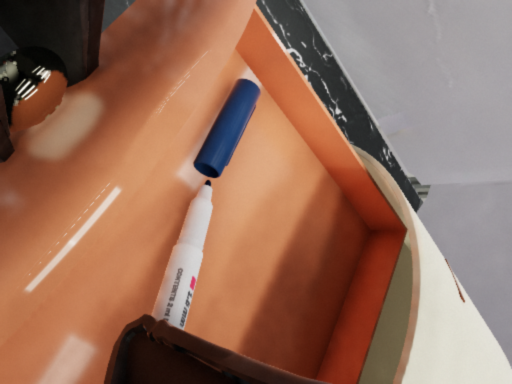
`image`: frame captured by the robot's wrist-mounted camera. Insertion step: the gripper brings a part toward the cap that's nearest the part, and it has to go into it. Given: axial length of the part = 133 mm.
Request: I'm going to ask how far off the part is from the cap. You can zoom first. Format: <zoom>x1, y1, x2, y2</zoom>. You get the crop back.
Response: <zoom>150, 120, 260, 230</zoom>
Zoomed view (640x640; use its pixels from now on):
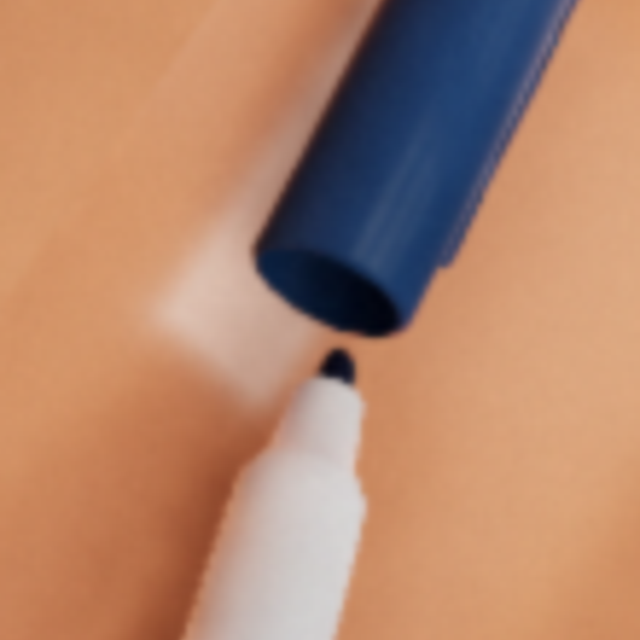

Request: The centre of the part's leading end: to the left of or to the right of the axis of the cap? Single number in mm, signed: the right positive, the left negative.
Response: 2.5

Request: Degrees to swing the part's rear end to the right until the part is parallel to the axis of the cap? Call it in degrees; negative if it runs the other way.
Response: -7

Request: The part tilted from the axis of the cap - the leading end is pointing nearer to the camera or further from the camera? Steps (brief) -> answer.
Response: If it were straight, the part would be seen about 67° from end-on
It's seen about 47° from end-on
Its rear end leans 67 - 47 = 20° nearer to the camera, so its leading end points further from the camera
Answer: further
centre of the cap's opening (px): (328, 292)
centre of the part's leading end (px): (342, 352)
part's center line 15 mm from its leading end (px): (291, 528)
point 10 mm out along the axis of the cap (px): (261, 424)
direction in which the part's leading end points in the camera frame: [0.13, -0.72, 0.68]
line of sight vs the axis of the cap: 66 degrees
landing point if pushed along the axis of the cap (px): (359, 318)
